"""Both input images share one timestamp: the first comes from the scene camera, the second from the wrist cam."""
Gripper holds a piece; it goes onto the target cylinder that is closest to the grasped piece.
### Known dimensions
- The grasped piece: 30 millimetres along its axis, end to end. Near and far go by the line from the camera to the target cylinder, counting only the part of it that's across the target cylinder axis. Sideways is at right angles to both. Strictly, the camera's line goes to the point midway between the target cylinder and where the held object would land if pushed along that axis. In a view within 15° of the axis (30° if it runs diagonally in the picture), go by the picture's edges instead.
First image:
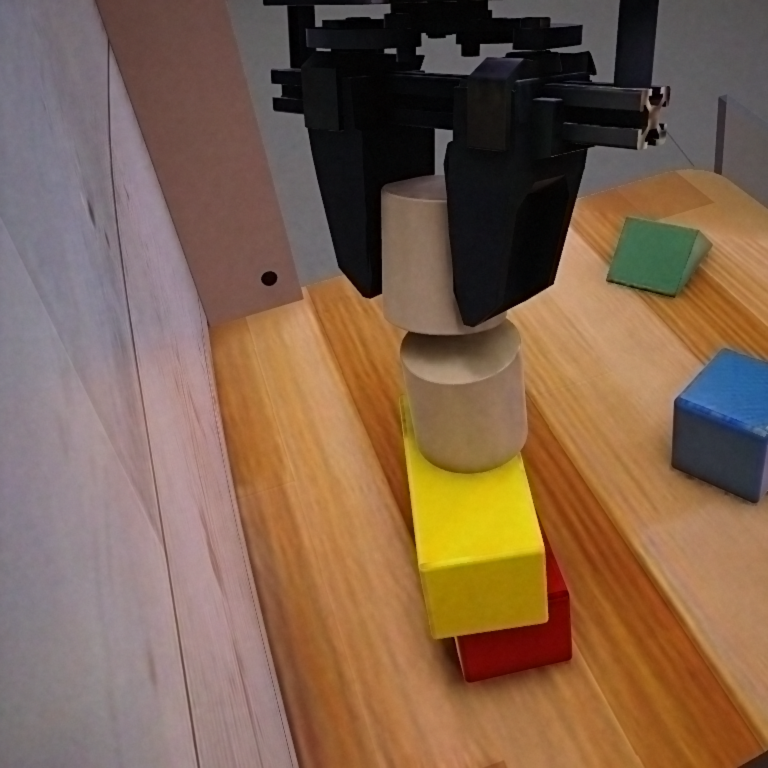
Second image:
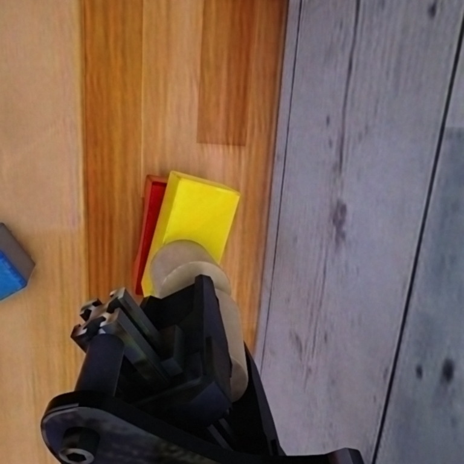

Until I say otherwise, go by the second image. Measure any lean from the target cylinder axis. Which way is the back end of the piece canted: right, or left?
It's canted left.
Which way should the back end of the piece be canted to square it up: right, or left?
It should be canted right.
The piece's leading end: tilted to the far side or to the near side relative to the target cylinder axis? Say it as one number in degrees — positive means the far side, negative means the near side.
-7
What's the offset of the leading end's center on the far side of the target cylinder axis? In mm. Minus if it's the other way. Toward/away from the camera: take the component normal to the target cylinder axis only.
5.8
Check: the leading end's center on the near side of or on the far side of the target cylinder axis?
Far side
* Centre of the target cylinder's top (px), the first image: [459, 343]
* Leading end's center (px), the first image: [444, 315]
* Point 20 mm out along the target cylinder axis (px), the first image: [450, 272]
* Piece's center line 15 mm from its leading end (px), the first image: [445, 252]
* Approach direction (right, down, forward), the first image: [0.16, 0.75, 0.64]
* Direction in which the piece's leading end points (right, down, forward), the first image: [0.01, 0.92, 0.40]
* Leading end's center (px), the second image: [200, 316]
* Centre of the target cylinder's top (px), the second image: [196, 296]
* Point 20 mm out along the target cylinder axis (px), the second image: [209, 322]
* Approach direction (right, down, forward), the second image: [-0.31, -0.26, 0.91]
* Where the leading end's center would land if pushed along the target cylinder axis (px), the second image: [197, 311]
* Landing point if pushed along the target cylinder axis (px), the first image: [446, 330]
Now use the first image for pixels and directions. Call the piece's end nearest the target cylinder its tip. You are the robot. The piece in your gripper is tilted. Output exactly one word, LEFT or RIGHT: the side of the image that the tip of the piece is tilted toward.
LEFT
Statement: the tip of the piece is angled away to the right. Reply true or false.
false
